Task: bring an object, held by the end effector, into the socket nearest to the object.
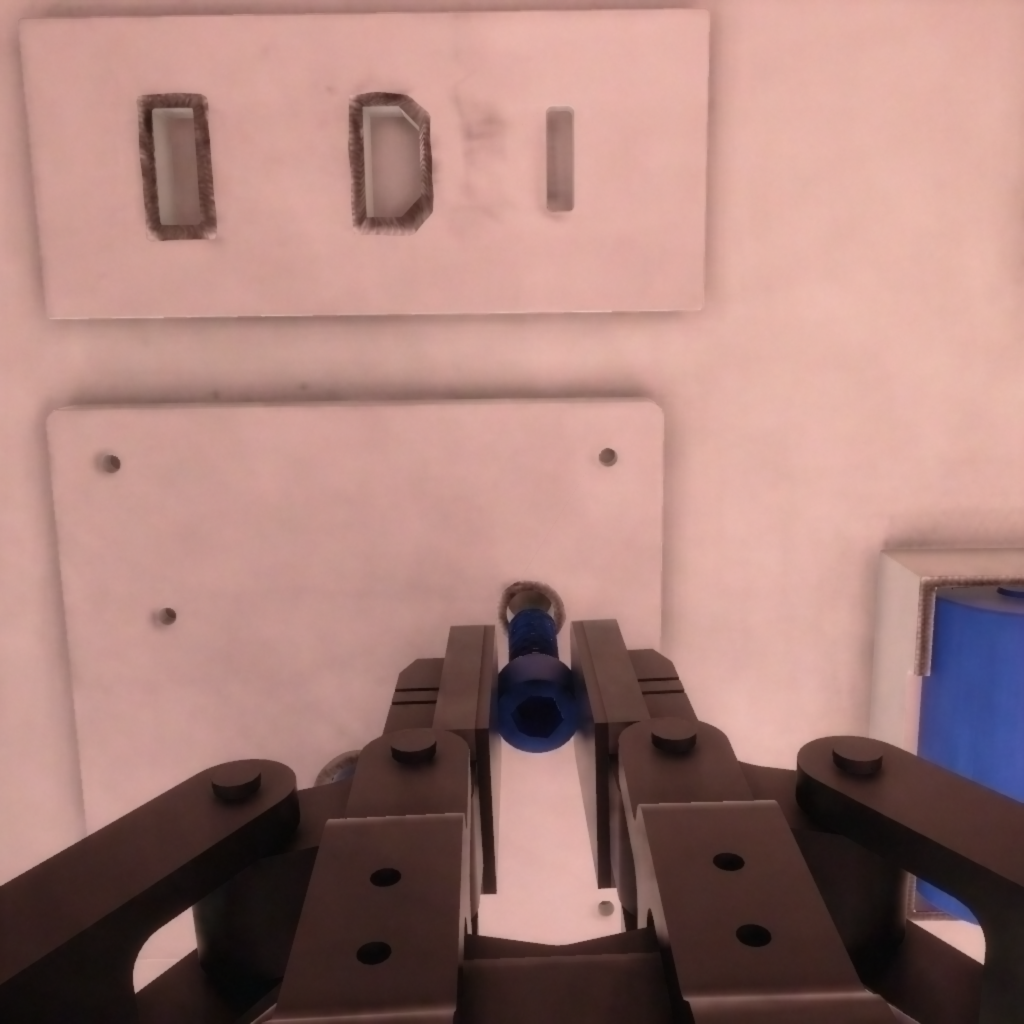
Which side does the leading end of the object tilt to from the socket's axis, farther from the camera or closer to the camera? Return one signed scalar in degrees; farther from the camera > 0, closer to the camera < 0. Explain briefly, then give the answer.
Leading end at [531, 628]
20 mm back along its center line: [535, 689]
If it were straight, that would be at [534, 668]
The difference has a component of 21.0 px farther from the camera
At about 6.24 px/mm, that's 21.0 / 6.24 = 3.4 mm
Its back end leans asin(3.4 / 20) = 10° that way, so its leading end points closer to the camera
So: -10

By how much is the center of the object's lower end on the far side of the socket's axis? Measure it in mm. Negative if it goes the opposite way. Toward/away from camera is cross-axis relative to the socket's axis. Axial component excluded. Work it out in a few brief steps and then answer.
Leading end at [531, 628], socket at [530, 613]
Gap along the axis ≈ 15.7 mm
Pushed straight in, it lands at [530, 603]
Its miss has a component of 10.3 px closer to the camera
Scale that way ≈ 5.18 px/mm
Offset = 10.3 / 5.18 = 2.0 mm
So: -2.0
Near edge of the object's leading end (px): [530, 607]
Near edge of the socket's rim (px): [528, 590]
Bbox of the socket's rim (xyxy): [507, 590, 554, 636]
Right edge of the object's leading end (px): [555, 627]
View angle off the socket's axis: 17°
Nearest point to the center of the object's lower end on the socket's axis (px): [532, 639]
